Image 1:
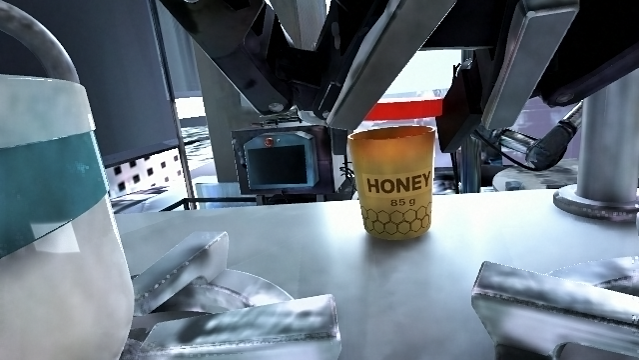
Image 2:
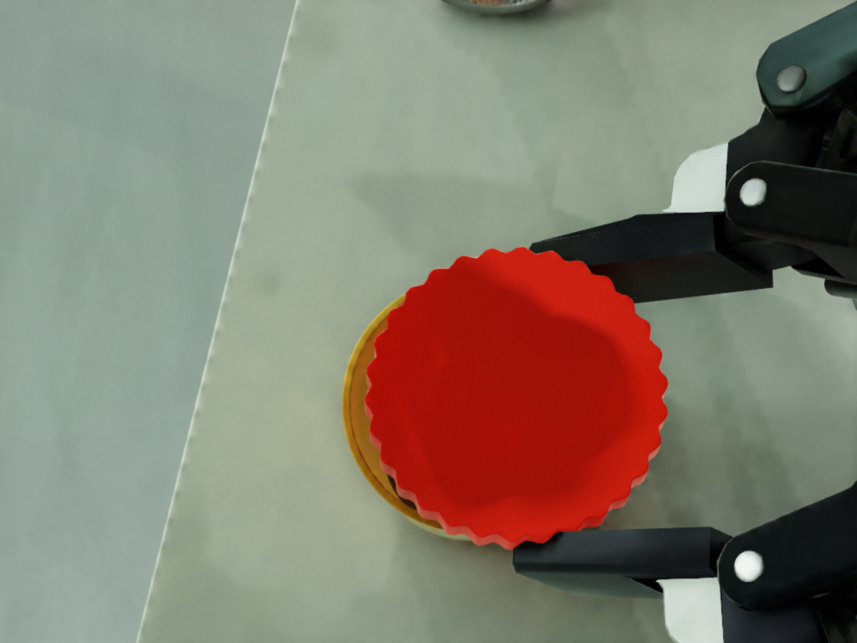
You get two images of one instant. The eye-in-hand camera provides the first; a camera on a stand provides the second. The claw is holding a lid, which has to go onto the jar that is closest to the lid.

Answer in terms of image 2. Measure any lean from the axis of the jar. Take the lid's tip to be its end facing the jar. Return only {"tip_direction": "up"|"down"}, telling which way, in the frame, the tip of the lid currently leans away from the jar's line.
{"tip_direction": "down"}

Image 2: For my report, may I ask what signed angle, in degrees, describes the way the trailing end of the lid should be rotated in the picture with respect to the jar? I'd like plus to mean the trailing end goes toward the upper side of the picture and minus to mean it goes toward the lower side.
-3°

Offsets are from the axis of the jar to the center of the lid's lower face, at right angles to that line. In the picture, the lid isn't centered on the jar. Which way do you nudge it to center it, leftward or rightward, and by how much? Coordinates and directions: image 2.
Leftward, 6.9 mm

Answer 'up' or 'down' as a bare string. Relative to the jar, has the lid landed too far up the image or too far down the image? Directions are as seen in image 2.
down

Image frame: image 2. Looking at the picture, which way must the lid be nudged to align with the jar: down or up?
Up
